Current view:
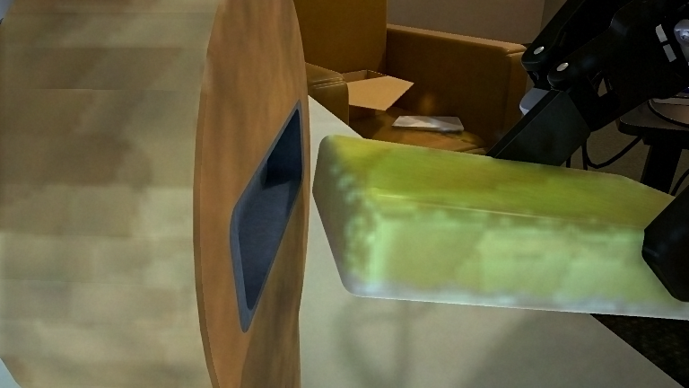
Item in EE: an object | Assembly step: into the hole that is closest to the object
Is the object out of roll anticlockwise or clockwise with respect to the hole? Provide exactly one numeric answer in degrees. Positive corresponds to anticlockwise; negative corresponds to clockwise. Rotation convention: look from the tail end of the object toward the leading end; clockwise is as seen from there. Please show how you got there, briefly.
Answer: Across its leading end, its midline runs from [321, 233] to [334, 159]
Matched to the hole, that would run from [321, 231] to [335, 161]
So it's rolled about 9° clockwise
Answer: -9
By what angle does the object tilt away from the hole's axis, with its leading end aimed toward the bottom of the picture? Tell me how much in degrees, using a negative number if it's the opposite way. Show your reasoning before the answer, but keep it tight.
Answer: Leading end at [327, 197]
50 mm back along its center line: [499, 217]
If it were straight, that would be at [522, 203]
The difference has a component of 15.7 px toward the bottom of the picture
At about 3.7 px/mm, that's 15.7 / 3.7 = 4.2 mm
Its tail end leans asin(4.2 / 50) = 5° that way, so its leading end points toward the top of the picture
Answer: -5
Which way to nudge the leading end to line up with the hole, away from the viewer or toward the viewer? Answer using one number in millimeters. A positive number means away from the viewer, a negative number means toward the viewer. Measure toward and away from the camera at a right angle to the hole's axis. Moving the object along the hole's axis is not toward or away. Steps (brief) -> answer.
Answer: Leading end at [327, 197], hole at [278, 190]
Gap along the axis ≈ 11.5 mm
Pushed straight in, it lands at [285, 196]
Its miss has a component of 6.3 px away from the viewer
Scale that way ≈ 0.79 px/mm
Offset = 6.3 / 0.79 = 8.0 mm
Answer: -8.0
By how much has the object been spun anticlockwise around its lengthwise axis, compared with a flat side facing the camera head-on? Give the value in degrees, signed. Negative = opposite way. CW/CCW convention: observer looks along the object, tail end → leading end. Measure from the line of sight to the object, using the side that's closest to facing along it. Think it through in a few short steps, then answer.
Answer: Across its leading end, its midline runs from [321, 233] to [334, 159]
Square to the camera, that would run from [323, 236] to [332, 158]
So it's rolled about 18° anticlockwise
Answer: 18
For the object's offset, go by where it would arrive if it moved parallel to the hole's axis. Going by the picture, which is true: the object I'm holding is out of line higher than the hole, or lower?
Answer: lower
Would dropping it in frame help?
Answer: No
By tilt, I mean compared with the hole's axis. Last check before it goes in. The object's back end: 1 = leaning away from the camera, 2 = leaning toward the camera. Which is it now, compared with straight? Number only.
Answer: 1
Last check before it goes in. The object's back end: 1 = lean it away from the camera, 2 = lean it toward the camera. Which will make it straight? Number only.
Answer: 2
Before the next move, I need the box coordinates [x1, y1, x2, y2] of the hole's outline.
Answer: [235, 104, 302, 320]
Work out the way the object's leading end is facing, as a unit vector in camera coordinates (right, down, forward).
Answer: [-0.97, -0.11, -0.21]
